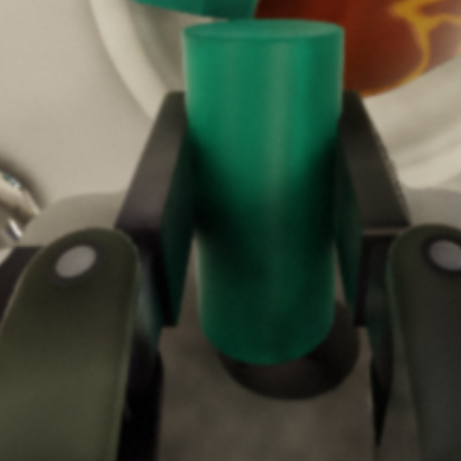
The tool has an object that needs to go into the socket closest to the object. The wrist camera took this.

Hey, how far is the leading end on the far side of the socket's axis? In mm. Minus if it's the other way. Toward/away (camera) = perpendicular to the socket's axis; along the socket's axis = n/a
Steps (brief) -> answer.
Leading end at (266, 308), socket at (287, 332)
Gap along the axis ≈ 8.0 mm
Pushed straight in, it lands at (266, 338)
Its miss has a component of 6.7 px towards the camera
Scale that way ≈ 3.68 px/mm
Offset = 6.7 / 3.68 = 1.8 mm
Final answer: -1.8
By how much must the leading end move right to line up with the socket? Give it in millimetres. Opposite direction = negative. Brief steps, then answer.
Leading end at (266, 308), socket at (287, 332)
Gap along the axis ≈ 8.0 mm
Pushed straight in, it lands at (266, 338)
Its miss has a component of 20.6 px left
Scale that way ≈ 4.57 px/mm
Offset = 20.6 / 4.57 = 4.5 mm
Final answer: 4.5
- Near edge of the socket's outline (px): (289, 400)
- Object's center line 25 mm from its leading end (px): (265, 202)
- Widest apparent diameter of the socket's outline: 145 px
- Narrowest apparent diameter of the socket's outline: 116 px
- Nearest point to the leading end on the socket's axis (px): (287, 302)
